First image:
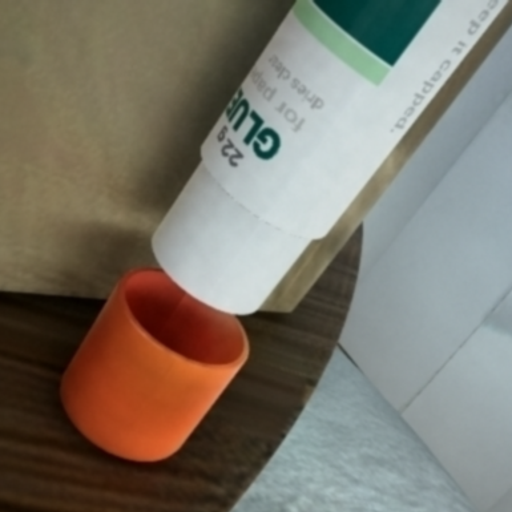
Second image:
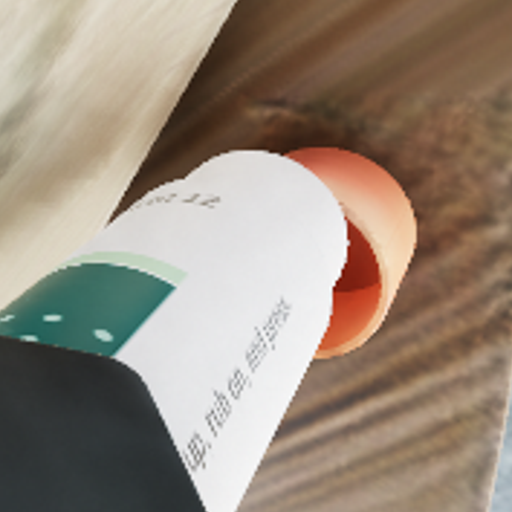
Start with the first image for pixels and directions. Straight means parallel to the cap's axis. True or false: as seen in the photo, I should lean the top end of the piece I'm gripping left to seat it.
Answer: True
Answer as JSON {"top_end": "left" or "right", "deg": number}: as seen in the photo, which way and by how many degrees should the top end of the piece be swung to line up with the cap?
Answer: {"top_end": "left", "deg": 2}
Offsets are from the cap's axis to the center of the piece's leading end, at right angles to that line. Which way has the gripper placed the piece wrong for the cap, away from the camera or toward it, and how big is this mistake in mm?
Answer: Away from the camera, 8 mm.
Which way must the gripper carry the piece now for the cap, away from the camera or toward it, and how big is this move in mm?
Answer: Toward the camera, 8 mm.
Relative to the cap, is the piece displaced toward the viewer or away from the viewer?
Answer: Away from the viewer
